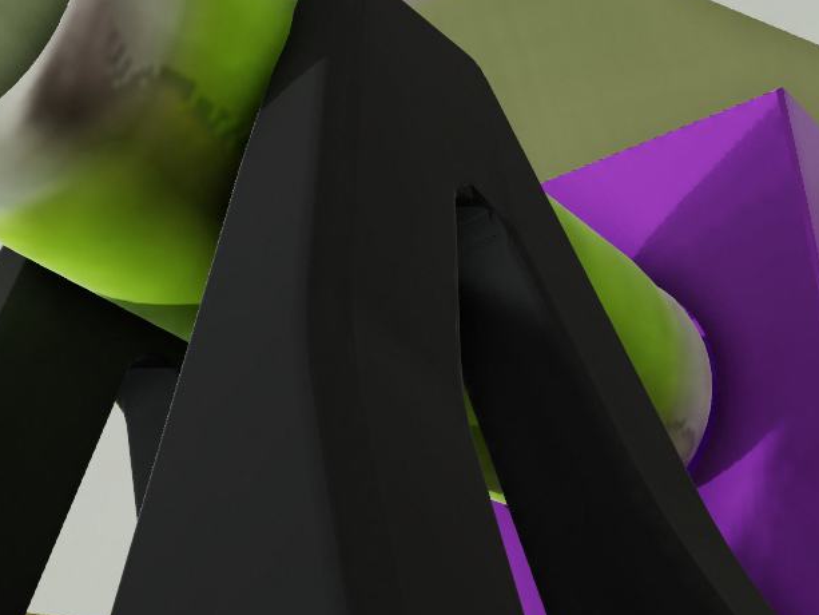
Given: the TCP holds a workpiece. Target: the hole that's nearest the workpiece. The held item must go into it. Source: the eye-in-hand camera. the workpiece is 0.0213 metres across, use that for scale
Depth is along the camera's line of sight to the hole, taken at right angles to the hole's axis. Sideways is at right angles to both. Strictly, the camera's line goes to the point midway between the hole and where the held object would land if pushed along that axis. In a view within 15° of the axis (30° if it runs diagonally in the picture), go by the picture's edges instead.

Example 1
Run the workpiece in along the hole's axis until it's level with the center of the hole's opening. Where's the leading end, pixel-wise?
(618, 416)
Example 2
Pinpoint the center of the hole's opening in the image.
(593, 406)
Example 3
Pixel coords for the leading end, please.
(599, 405)
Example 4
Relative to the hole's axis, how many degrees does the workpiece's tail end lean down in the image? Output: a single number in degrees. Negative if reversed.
0
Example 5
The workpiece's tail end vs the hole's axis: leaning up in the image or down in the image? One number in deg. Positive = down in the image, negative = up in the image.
0
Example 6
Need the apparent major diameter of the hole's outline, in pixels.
271 px
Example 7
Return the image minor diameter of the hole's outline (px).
225 px
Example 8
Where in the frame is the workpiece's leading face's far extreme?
(514, 351)
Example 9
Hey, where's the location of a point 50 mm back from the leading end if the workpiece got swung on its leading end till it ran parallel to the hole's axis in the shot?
(174, 135)
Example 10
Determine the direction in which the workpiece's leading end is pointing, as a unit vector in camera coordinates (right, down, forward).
[0.61, 0.43, 0.66]
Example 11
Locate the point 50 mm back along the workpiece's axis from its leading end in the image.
(174, 130)
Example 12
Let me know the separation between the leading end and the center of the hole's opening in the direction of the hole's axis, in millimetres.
2.9 mm
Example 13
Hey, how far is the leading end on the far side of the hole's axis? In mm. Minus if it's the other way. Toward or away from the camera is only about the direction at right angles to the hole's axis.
-2.6
